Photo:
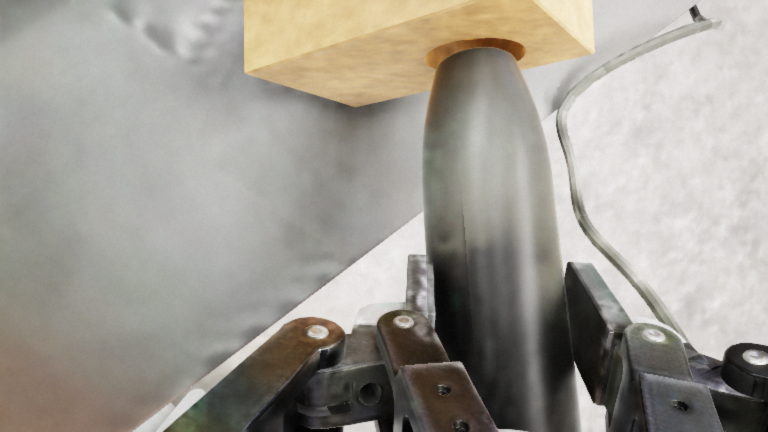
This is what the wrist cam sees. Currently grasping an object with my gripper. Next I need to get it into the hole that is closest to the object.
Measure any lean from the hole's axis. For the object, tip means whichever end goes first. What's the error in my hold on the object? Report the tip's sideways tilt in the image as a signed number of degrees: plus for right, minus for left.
-3°
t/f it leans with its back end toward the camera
true
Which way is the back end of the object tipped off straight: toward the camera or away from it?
The back end is tipped toward the camera.
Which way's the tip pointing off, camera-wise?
Away from the camera.
